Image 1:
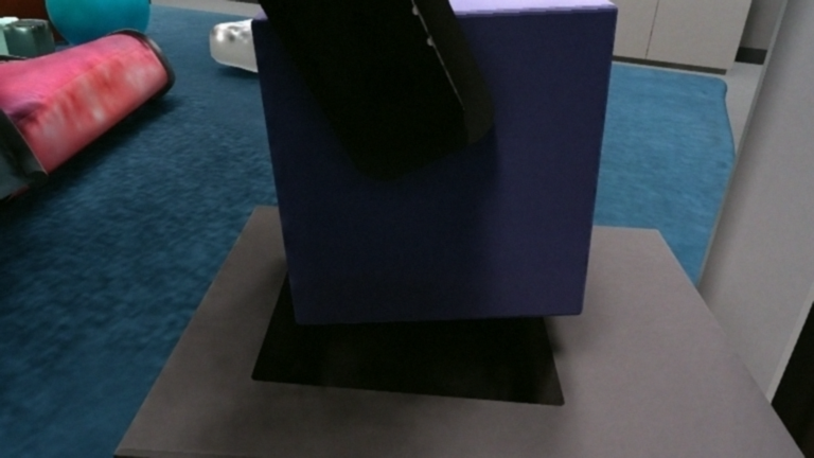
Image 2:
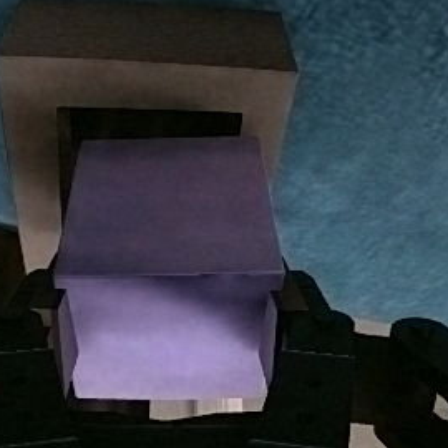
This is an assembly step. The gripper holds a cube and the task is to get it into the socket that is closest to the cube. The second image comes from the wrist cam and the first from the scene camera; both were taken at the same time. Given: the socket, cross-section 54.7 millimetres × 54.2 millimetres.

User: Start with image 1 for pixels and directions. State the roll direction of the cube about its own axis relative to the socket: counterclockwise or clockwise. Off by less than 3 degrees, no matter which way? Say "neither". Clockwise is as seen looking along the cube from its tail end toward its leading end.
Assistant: counterclockwise
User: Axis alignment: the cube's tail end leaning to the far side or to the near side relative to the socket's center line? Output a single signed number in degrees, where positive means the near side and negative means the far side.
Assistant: 1
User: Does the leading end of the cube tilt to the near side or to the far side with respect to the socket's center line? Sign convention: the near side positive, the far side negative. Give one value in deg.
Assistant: -1
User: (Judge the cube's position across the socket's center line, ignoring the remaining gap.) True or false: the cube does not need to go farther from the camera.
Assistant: True
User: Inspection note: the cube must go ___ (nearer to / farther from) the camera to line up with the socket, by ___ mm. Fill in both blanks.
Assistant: Nearer to, 8 mm
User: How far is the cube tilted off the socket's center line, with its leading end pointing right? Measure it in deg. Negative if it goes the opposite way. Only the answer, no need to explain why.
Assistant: 5
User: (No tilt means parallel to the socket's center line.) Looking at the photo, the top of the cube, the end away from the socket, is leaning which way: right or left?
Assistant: left
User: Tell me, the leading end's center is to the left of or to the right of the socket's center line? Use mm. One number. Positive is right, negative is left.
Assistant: 3
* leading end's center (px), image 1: x=426, y=249
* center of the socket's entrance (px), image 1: x=408, y=302
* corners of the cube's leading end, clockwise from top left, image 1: x=315, y=201, x=525, y=191, x=583, y=316, x=288, y=331
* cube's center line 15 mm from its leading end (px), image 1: x=424, y=184
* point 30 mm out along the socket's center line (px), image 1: x=416, y=167
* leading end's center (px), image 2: x=168, y=205
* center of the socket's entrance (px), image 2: x=143, y=178
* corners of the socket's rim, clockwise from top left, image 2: x=52, y=102, x=243, y=113, x=220, y=240, x=62, y=232
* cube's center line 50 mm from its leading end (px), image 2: x=166, y=339
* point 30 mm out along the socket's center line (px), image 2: x=140, y=253
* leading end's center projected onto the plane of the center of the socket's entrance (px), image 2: x=169, y=187
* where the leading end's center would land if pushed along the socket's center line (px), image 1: x=424, y=282
